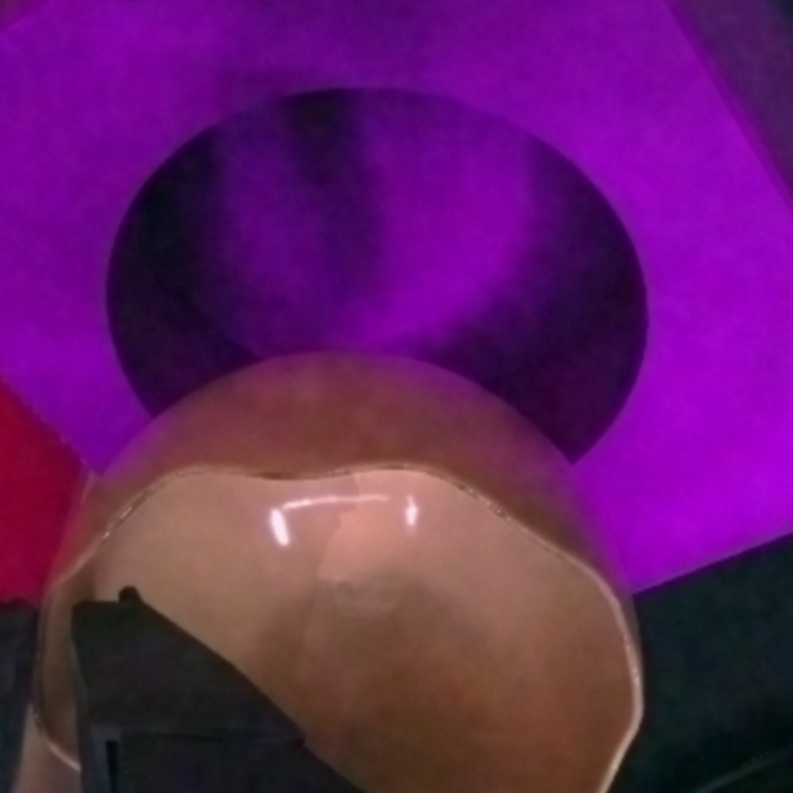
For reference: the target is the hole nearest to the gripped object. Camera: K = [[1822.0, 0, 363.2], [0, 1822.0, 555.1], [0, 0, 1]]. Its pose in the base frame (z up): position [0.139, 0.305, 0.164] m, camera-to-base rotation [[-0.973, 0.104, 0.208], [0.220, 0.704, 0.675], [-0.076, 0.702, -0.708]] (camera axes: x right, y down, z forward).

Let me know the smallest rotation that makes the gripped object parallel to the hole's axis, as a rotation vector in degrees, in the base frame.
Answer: [-4, 1, 0]
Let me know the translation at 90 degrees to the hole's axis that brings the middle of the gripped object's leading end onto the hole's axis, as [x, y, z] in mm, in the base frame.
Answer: [-3.2, -10.8, 0.0]
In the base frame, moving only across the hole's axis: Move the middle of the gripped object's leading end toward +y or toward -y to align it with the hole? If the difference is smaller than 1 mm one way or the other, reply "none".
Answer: -y
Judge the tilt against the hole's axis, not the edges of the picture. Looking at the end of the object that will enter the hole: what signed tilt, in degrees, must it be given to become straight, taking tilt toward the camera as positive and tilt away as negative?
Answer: 5°
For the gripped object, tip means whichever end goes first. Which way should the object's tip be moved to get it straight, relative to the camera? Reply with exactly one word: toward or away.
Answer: toward
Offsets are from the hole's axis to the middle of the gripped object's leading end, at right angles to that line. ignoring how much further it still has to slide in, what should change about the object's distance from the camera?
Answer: make it closer
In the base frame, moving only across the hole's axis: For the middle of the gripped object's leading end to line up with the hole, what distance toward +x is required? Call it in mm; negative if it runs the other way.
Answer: -3.2
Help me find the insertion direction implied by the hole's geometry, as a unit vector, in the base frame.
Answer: [0.00, 0.00, -1.00]
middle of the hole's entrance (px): [374, 328]
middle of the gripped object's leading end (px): [362, 463]
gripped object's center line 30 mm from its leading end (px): [332, 712]
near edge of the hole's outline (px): [402, 89]
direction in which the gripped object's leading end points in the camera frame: [0.07, -0.64, 0.76]
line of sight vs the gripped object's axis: 38°
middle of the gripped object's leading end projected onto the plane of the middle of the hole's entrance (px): [366, 430]
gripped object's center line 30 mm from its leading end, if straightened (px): [331, 734]
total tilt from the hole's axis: 5°
